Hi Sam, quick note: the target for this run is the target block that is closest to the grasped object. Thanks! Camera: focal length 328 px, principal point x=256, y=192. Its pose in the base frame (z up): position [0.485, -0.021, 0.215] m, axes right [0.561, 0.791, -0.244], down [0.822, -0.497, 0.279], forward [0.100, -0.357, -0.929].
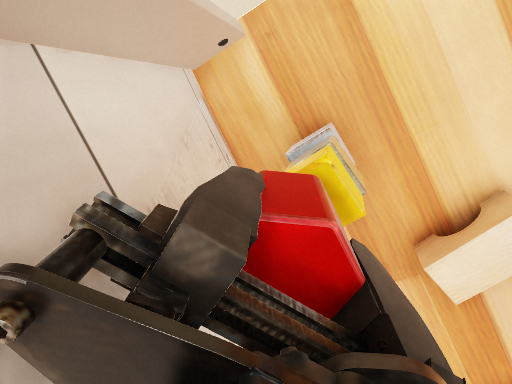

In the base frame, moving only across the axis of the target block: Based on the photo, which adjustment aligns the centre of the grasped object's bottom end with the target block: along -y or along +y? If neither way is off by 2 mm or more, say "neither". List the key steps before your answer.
Move right ≈ 9.2 mm, along [0.78, 0.62, 0.00]
Move to the far side ≈ -6.7 mm, along [0.62, -0.78, 0.00]
y: 9.2 × 0.62 + -6.7 × -0.78 = 10.9 mm
So: +y
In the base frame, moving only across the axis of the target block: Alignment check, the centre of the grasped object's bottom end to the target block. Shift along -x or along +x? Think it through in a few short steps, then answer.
Move right ≈ 9.2 mm, along [0.78, 0.62, 0.00]
Move to the far side ≈ -6.7 mm, along [0.62, -0.78, 0.00]
x: 9.2 × 0.78 + -6.7 × 0.62 = 3.0 mm
So: +x
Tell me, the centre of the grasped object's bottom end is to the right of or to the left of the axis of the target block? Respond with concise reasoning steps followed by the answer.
Leading end at x=284, y=218, target block at x=314, y=204
Gap along the axis ≈ 8.5 mm
Pushed straight on, it lands at x=287, y=211
Its miss has a component of 22.9 px left
Scale that way ≈ 2.49 px/mm
Offset = 22.9 / 2.49 = 9.2 mm
So: left
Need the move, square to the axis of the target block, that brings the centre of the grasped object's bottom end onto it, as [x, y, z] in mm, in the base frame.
[3.1, 11.0, 0.0]
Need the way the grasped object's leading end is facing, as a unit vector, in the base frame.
[-0.15, -0.12, -0.98]
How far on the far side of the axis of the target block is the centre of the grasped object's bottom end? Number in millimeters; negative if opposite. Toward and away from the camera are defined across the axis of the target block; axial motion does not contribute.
6.7
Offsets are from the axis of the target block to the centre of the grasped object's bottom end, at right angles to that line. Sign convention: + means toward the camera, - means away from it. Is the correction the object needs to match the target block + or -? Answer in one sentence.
The correction is +.
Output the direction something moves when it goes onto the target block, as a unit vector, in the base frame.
[0.00, 0.00, -1.00]
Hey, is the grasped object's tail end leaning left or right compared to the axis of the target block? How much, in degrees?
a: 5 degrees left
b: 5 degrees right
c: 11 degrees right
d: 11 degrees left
c
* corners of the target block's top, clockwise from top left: x=264, y=193, x=327, y=154, x=367, y=215, x=302, y=249
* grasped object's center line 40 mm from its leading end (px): x=286, y=279
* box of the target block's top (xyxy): [264, 154, 367, 249]
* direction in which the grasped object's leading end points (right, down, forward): [0.06, -0.34, 0.94]
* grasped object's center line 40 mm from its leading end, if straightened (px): x=260, y=270
